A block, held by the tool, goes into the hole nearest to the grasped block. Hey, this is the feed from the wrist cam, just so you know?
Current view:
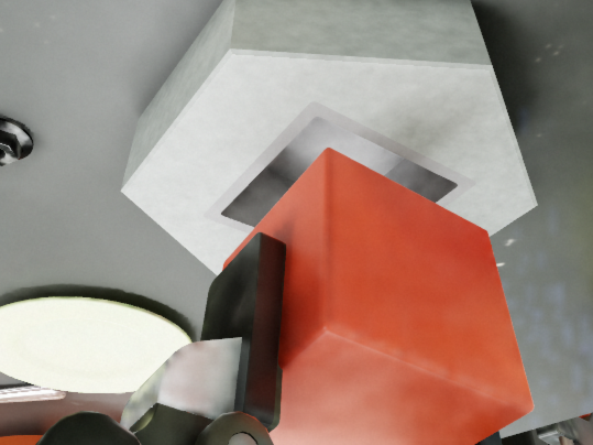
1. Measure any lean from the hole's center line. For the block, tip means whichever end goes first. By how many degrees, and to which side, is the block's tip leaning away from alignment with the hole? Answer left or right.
1.8 degrees, right
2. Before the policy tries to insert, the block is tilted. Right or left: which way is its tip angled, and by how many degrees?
Right, 1.8 degrees
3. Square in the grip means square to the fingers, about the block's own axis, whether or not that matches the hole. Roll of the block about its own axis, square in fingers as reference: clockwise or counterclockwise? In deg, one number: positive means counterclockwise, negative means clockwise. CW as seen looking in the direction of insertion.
1.2
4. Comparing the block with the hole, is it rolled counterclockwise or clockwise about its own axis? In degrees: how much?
counterclockwise, 1.5 deg
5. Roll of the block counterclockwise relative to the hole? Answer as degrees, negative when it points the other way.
1.5
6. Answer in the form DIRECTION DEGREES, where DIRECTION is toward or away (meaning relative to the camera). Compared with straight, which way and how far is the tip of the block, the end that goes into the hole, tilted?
away 8.0
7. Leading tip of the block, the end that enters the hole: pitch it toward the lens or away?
Toward the lens
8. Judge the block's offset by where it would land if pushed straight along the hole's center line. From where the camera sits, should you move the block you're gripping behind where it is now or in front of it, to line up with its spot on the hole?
Behind
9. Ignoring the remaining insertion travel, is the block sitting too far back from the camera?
No.
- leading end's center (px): (353, 245)
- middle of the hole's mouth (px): (337, 199)
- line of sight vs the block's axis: 48.9 deg
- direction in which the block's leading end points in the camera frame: [-0.01, -0.62, 0.79]
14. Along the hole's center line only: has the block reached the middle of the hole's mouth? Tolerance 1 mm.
no
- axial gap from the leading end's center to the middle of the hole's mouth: 22.9 mm
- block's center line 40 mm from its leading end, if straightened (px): (366, 418)
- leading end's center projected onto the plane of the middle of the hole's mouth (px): (347, 173)
